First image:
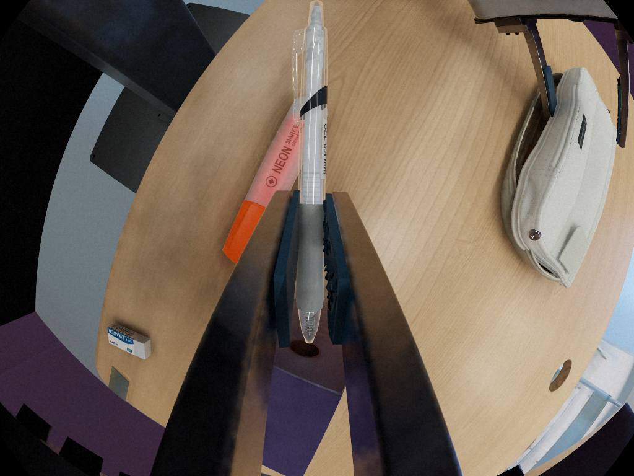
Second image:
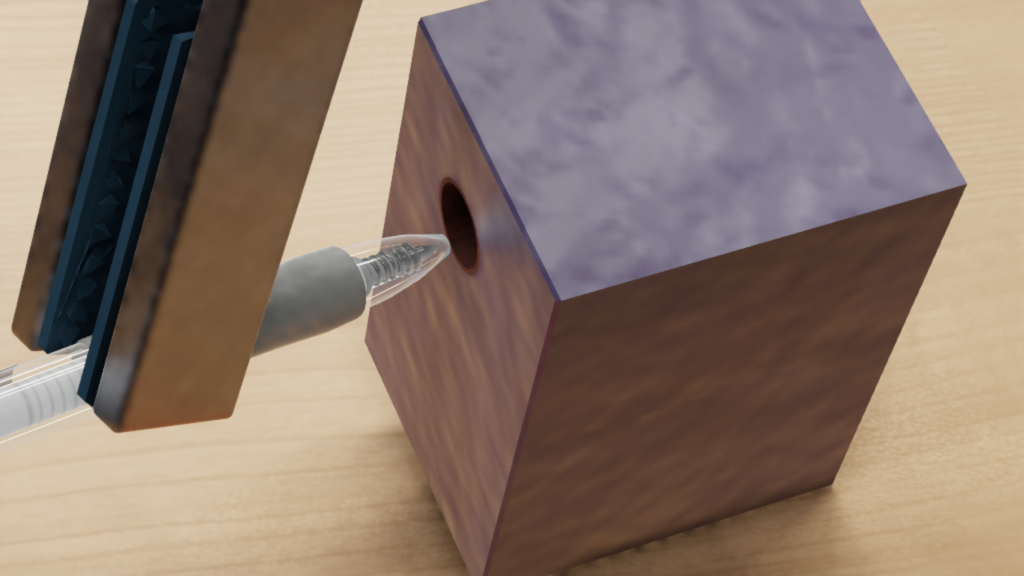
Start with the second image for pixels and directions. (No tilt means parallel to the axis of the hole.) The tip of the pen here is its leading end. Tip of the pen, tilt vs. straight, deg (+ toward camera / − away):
-15°

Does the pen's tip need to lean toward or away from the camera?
It needs to lean toward the camera.

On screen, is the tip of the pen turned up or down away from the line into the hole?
up

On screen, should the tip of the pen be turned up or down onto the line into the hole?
down

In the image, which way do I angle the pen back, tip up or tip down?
Tip down

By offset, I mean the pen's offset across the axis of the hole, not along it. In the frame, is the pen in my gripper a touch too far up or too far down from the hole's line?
down

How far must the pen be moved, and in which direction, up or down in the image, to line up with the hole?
1.9 mm up

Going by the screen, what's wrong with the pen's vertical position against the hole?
It's low

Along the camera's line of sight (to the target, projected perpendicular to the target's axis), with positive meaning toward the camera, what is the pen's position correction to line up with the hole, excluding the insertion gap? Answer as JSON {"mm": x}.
{"mm": 3.7}

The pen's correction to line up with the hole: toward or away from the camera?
Toward
